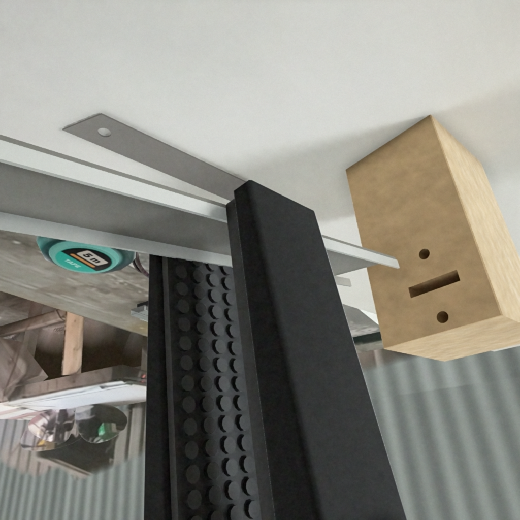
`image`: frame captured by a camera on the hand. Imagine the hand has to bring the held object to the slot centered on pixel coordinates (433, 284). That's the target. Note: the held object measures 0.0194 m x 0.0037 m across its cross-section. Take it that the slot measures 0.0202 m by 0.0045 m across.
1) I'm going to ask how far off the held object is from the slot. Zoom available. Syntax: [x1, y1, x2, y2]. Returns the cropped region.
[260, 170, 460, 370]
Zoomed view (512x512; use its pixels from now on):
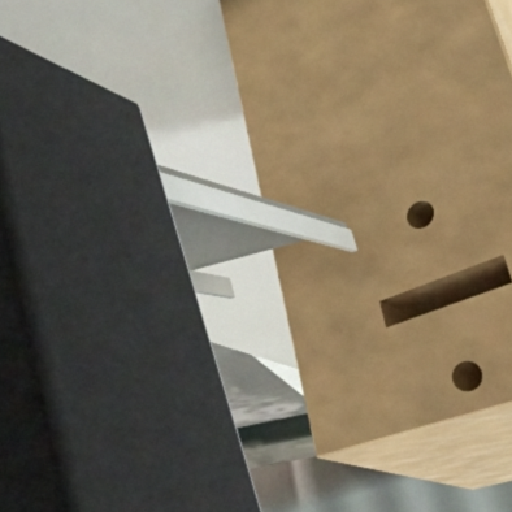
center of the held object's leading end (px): (287,262)
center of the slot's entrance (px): (442,292)
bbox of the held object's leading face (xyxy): [227, 226, 354, 298]
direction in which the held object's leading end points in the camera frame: [0.68, 0.13, 0.72]
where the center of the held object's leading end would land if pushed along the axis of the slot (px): (406,310)

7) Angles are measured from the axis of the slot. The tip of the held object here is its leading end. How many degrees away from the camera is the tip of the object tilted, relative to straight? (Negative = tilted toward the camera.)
9°

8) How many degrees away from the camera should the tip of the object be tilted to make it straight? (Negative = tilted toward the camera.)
-9°

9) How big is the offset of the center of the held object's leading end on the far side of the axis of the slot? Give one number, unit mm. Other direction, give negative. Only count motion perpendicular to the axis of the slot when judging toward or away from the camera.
+4
